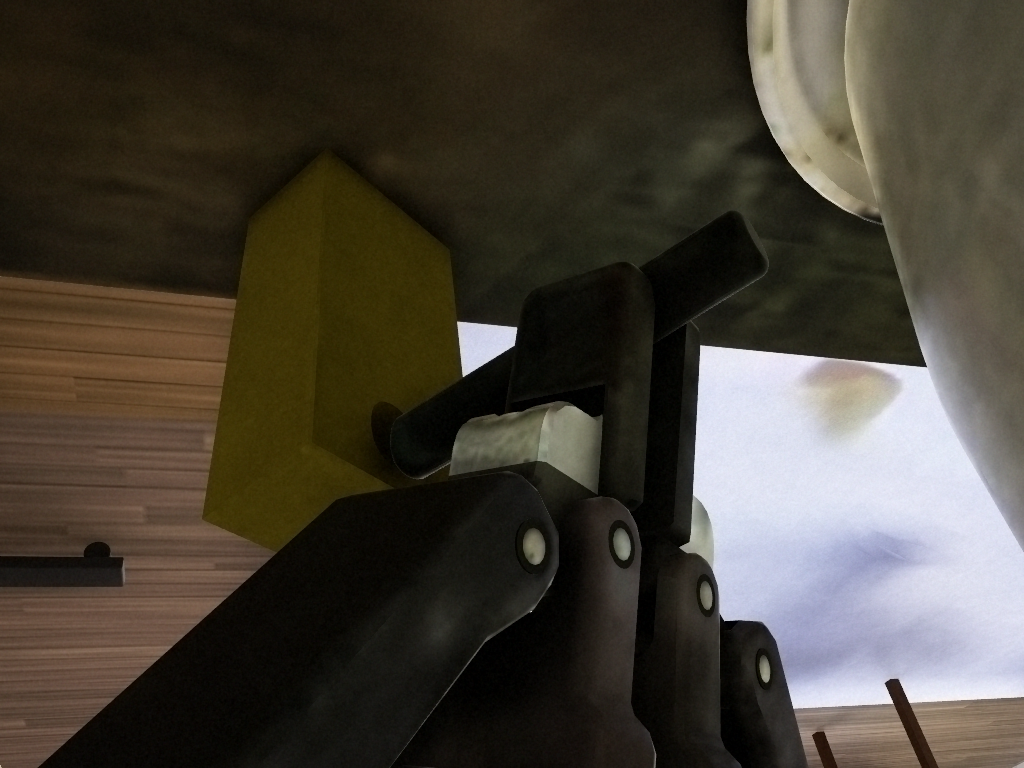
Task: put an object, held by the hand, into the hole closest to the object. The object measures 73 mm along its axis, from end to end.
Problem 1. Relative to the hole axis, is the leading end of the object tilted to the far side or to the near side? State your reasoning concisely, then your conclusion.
If it were straight, the object would be seen about 58° from end-on
It's seen about 56° from end-on
Its rear end leans 58 - 56 = 2° to the near side, so its leading end points to the far side
Answer: Far side
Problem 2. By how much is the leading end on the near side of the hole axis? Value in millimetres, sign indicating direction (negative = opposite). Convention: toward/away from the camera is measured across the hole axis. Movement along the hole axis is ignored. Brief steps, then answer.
Leading end at [404, 451], hole at [395, 436]
Gap along the axis ≈ 3.9 mm
Pushed straight in, it lands at [389, 461]
Its miss has a component of 19.2 px to the near side
Scale that way ≈ 2.91 px/mm
Offset = 19.2 / 2.91 = 6.6 mm
Answer: 6.6
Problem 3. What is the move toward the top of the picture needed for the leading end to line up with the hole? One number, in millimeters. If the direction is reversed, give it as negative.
3.2
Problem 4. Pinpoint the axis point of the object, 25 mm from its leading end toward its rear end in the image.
[508, 388]
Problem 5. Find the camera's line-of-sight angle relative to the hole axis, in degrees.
58
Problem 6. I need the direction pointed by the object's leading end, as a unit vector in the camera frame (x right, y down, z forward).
[-0.77, 0.47, 0.44]
